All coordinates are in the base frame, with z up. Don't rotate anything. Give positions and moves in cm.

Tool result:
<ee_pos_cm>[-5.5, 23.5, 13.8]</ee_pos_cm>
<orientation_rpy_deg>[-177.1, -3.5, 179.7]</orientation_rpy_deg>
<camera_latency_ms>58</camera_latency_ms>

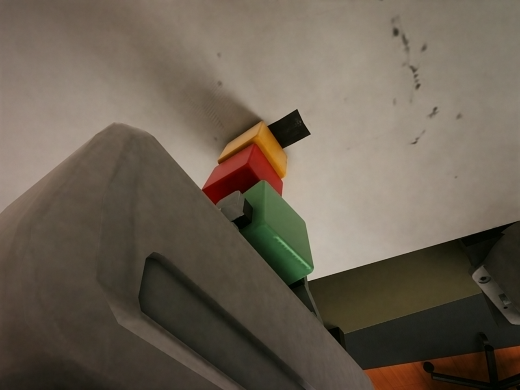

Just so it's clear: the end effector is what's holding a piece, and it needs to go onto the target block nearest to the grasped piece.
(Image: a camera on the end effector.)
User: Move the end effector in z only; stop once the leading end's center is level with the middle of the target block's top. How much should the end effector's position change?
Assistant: [0.0, 0.0, -2.0]
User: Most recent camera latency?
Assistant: 58 ms
